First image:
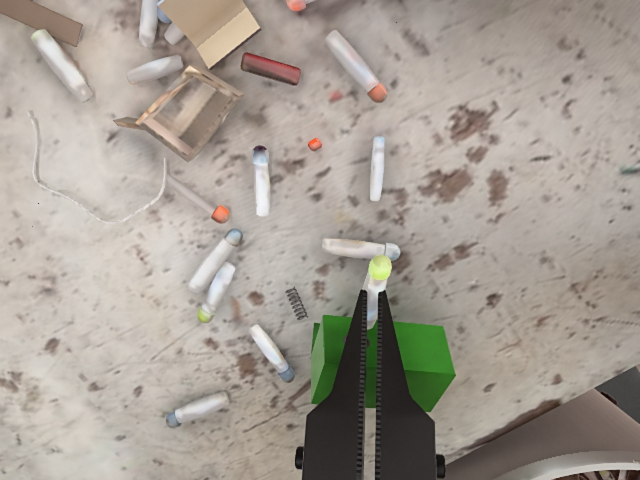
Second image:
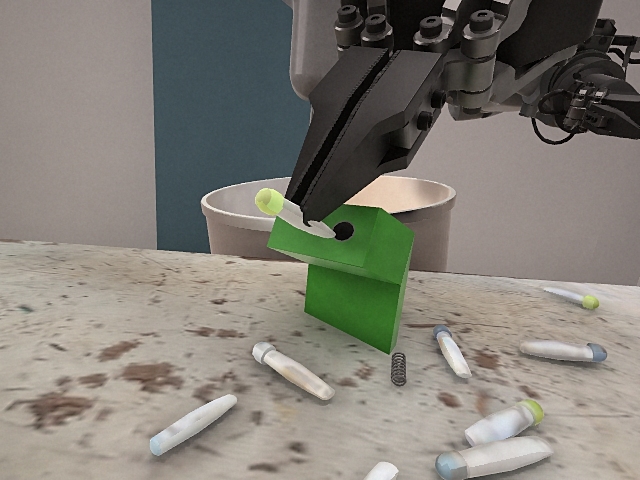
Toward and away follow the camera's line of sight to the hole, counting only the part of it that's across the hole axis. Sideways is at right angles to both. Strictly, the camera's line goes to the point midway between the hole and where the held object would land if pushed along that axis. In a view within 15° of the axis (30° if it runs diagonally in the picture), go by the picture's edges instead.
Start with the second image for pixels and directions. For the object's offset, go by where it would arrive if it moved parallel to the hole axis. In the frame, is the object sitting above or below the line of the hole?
Below
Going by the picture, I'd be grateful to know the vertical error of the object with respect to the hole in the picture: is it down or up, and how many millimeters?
Down, 2.9 mm
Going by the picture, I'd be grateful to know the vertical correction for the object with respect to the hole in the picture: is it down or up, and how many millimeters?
Up, 2.9 mm
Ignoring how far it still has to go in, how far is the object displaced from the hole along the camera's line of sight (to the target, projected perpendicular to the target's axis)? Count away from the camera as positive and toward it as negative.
+0.9 mm
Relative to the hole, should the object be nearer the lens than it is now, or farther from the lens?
Nearer
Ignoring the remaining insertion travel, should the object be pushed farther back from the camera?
No.
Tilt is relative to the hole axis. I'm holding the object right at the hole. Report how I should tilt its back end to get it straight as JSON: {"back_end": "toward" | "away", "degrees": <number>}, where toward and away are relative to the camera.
{"back_end": "away", "degrees": 5}
